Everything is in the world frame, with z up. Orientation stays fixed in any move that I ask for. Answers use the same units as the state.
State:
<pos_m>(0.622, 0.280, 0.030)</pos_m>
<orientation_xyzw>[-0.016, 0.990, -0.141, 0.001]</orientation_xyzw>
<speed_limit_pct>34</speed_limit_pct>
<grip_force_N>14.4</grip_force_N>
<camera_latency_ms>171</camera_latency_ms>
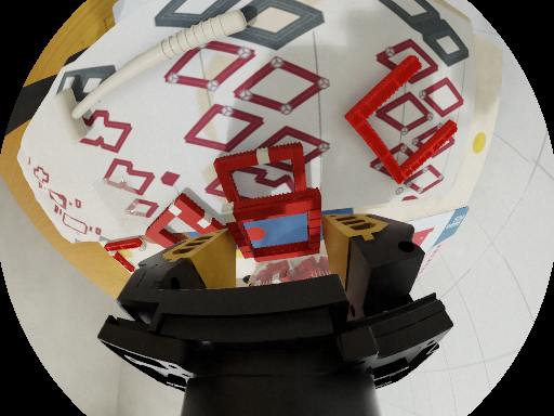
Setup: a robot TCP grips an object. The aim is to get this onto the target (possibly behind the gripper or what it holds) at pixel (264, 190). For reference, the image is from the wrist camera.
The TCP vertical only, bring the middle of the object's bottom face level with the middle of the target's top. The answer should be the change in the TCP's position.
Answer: (0.000, 0.000, -0.018)
